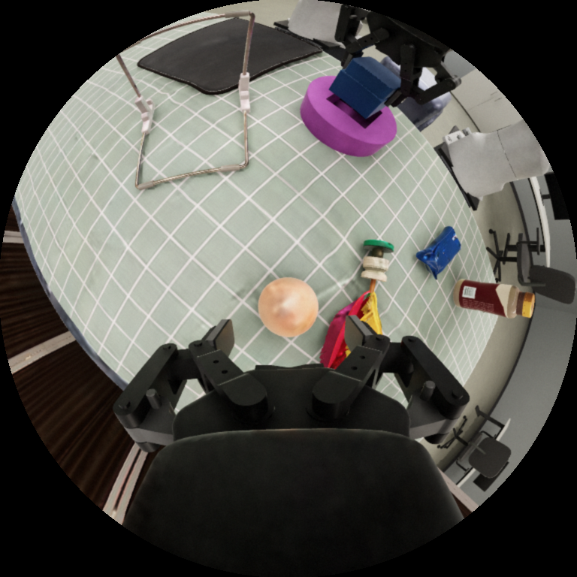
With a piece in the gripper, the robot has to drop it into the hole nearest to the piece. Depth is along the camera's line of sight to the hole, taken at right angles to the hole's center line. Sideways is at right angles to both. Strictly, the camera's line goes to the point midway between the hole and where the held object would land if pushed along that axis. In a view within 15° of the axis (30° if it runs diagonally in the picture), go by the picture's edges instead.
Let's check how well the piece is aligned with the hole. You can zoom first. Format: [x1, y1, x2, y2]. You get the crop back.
[310, 60, 410, 160]
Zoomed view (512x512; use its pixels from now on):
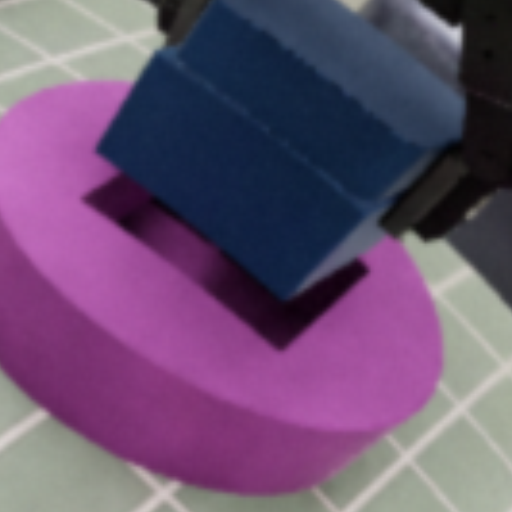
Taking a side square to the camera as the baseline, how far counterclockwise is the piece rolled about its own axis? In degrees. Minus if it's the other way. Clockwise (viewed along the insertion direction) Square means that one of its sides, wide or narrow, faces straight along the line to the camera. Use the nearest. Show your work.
Across its leading end, its midline runs from (154, 128) to (332, 272)
Square to the camera, that would run from (143, 134) to (340, 264)
So it's rolled about 13° clockwise
Answer: -13
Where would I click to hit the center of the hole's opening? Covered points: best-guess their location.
(236, 231)
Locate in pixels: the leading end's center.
(244, 196)
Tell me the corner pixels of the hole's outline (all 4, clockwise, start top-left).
(78, 198), (194, 131), (371, 270), (280, 353)
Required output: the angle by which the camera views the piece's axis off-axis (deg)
61°
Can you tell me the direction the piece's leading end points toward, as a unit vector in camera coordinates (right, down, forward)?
[-0.24, -0.05, 0.97]
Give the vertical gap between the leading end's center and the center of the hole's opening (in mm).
12.3 mm
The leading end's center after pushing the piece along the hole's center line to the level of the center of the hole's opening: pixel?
(224, 222)
